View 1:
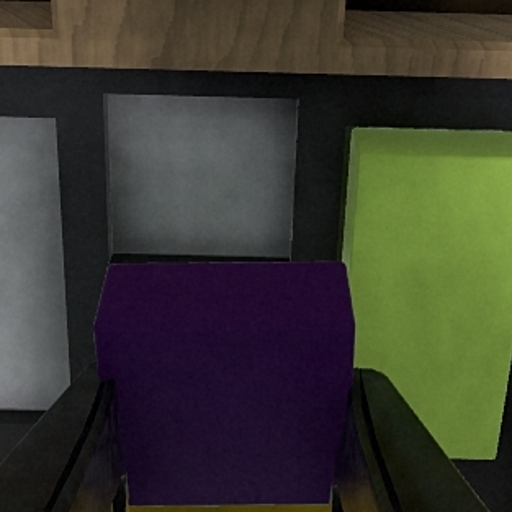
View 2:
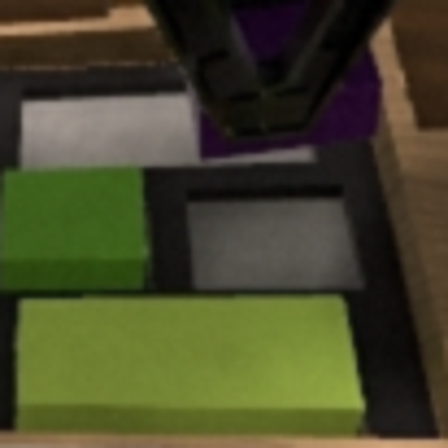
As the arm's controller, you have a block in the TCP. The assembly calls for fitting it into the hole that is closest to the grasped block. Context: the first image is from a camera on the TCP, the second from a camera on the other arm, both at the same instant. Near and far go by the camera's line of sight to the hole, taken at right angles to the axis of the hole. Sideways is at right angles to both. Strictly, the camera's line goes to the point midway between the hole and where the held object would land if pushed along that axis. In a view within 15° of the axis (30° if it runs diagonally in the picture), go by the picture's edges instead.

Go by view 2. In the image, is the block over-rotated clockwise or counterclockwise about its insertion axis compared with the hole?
counterclockwise
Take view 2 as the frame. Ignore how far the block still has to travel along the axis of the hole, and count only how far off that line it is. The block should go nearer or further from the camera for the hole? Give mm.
Further, 6.6 mm.
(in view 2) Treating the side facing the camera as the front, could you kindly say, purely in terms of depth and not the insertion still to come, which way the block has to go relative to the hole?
Toward the back
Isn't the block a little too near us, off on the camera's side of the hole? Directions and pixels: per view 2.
Yes
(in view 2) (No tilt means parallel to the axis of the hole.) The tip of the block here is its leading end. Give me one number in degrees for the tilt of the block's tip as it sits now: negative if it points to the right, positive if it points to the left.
-6°
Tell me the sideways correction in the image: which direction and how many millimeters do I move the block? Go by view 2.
Right, 3.6 mm
